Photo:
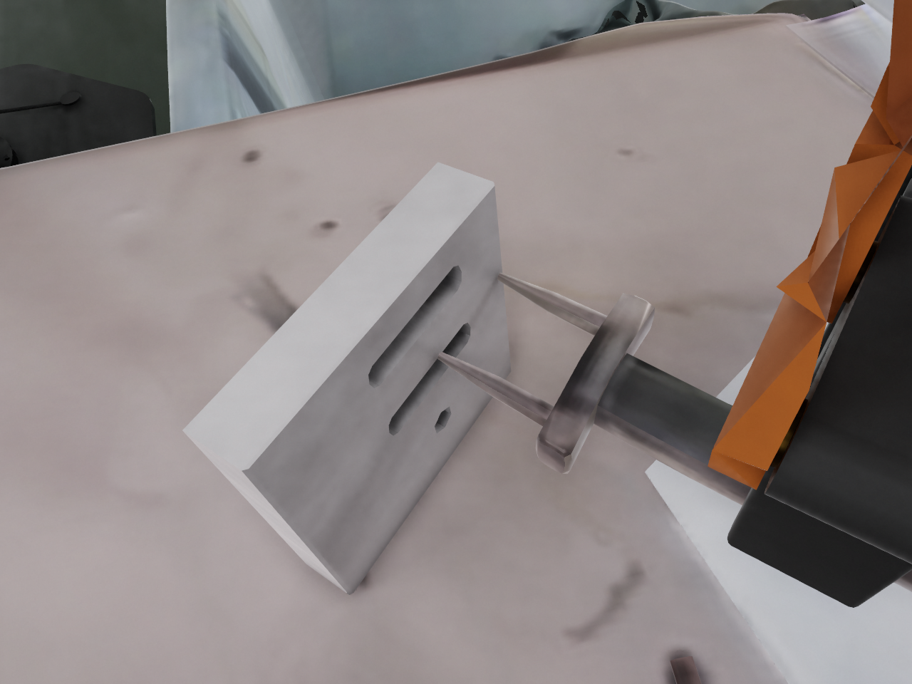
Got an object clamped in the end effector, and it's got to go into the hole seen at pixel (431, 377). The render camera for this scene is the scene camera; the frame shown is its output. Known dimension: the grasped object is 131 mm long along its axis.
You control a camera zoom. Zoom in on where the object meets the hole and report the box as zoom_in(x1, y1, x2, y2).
zoom_in(250, 50, 730, 530)
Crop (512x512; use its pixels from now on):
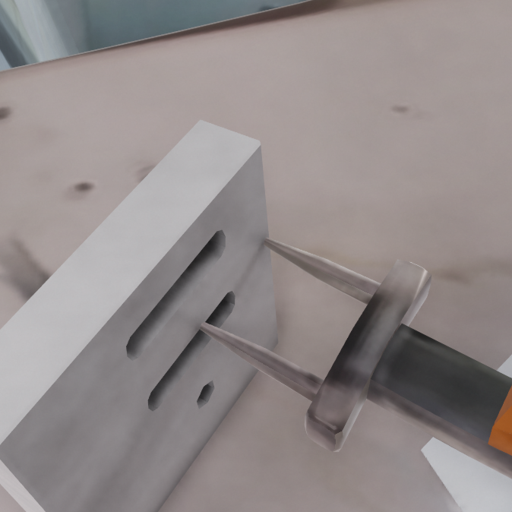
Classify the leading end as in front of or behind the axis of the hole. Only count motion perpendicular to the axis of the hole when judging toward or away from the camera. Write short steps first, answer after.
Leading end at x=234, y=281, hole at x=193, y=349
Gap along the axis ≈ 0.3 mm
Pushed straight in, it lands at x=233, y=281
Its miss has a component of 5.8 px away from the viewer
Scale that way ≈ 2.03 px/mm
Offset = 5.8 / 2.03 = 2.9 mm
Final answer: behind
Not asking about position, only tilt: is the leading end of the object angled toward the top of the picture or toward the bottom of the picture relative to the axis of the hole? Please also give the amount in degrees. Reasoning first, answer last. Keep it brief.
Leading end at x=234, y=281
50 mm back along its center line: x=467, y=399
If it were straight, that would be at x=471, y=389
The difference has a component of 9.4 px toward the bottom of the picture
At about 5.63 px/mm, that's 9.4 / 5.63 = 1.7 mm
Its rear end leans asin(1.7 / 50) = 2° that way, so its leading end points toward the top of the picture
Final answer: 2 degrees up
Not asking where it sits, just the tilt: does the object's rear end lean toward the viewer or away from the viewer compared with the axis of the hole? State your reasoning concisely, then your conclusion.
Leading end at x=234, y=281
50 mm back along its center line: x=467, y=399
If it were straight, that would be at x=471, y=389
The difference has a component of 1.7 px away from the viewer
At about 0.49 px/mm, that's 1.7 / 0.49 = 3.5 mm
Its rear end leans asin(3.5 / 50) = 4° that way, so its leading end points toward the viewer
Final answer: away
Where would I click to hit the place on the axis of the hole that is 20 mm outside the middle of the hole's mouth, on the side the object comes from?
x=279, y=393
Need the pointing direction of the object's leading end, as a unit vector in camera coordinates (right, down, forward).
[-0.83, -0.44, 0.34]
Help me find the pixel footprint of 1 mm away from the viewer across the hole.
2.1
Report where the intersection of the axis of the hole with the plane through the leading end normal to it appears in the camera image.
x=194, y=349
